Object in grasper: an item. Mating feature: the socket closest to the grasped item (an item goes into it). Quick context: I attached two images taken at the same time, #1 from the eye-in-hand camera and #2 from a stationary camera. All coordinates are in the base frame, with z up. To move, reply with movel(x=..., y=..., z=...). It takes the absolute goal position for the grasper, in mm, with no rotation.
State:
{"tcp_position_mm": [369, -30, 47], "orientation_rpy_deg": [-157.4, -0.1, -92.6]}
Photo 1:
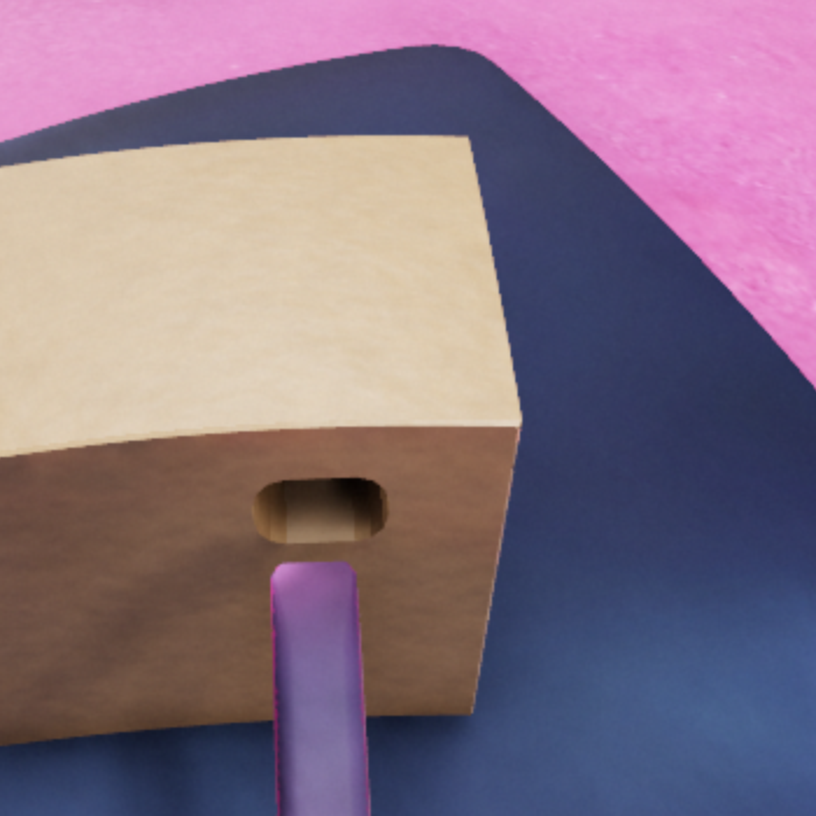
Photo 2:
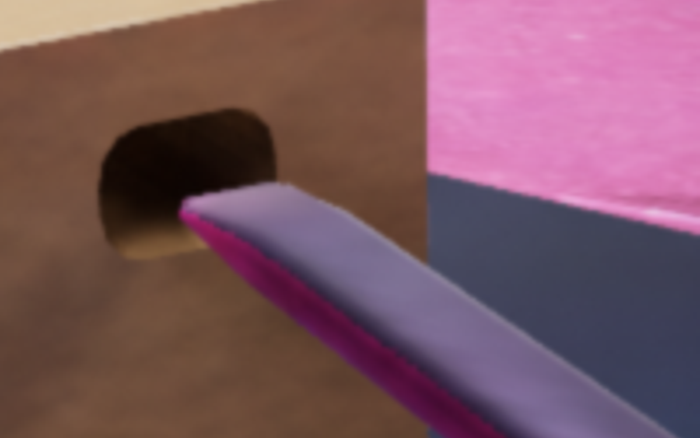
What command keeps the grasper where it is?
movel(x=369, y=-30, z=47)
